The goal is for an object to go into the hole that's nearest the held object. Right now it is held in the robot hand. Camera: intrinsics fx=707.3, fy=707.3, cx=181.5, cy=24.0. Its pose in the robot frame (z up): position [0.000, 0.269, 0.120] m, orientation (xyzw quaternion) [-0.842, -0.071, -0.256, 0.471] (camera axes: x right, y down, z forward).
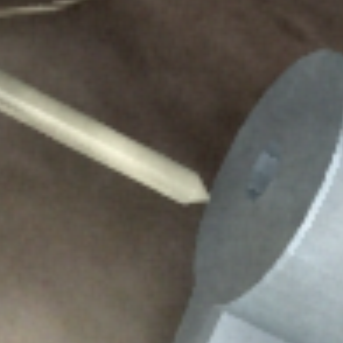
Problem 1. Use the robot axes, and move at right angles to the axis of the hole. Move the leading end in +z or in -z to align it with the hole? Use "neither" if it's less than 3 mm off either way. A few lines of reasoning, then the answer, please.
Move down in the image ≈ -5.6 mm, along [-0.14, -0.56, -0.82]
Move away from the camera ≈ -3.5 mm, along [0.19, 0.79, -0.57]
z: -5.6 × -0.82 + -3.5 × -0.57 = 6.6 mm
Answer: +z

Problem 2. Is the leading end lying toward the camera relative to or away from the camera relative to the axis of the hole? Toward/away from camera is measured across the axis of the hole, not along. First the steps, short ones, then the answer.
Leading end at (211, 200), hole at (263, 170)
Gap along the axis ≈ 2.8 mm
Pushed straight in, it lands at (232, 210)
Its miss has a component of 10.6 px away from the camera
Scale that way ≈ 3.02 px/mm
Offset = 10.6 / 3.02 = 3.5 mm
Answer: away

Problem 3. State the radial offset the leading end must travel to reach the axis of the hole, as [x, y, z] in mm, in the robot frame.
[0.1, 0.4, 6.6]

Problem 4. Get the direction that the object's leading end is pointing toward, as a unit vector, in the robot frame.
[0.97, -0.23, -0.01]
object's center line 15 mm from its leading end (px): (97, 140)
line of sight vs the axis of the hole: 70 deg
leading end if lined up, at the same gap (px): (242, 159)
